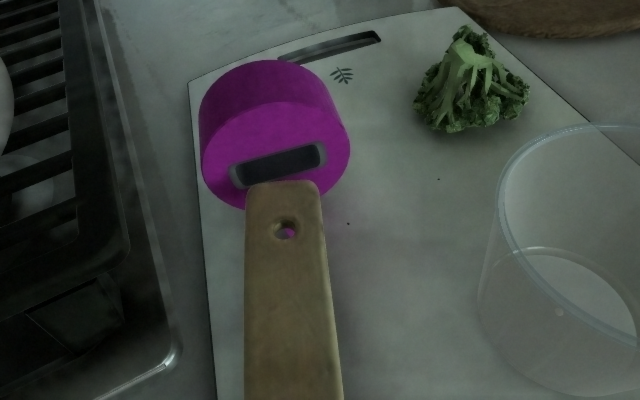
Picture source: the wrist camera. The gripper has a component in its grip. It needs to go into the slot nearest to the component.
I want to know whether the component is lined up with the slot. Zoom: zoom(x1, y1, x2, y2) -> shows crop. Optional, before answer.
zoom(130, 90, 440, 400)
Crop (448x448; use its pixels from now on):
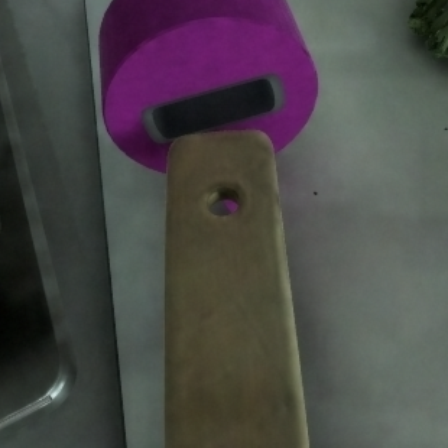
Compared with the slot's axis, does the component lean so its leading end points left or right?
Right
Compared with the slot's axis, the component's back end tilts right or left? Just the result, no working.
Left
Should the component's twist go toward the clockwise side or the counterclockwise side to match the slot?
counterclockwise
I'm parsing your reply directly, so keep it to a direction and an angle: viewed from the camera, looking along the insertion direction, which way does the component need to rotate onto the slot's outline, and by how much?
counterclockwise 7°
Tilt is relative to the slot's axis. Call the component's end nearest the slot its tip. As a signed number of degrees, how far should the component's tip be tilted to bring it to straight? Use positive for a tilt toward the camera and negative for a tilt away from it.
-6°
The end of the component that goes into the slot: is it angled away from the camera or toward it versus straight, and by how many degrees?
Toward the camera, 6°
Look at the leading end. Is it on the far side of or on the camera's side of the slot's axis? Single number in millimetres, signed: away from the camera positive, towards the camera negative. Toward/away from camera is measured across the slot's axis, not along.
0.0
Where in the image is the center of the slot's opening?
(215, 109)
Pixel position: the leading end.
(220, 135)
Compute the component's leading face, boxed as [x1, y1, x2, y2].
[175, 125, 264, 145]
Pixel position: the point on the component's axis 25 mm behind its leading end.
(224, 226)
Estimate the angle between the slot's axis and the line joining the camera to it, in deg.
45
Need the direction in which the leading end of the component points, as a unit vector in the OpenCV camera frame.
[-0.09, -0.84, 0.54]
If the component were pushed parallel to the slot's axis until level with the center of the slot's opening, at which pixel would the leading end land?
(214, 109)
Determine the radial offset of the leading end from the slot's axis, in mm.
0.2
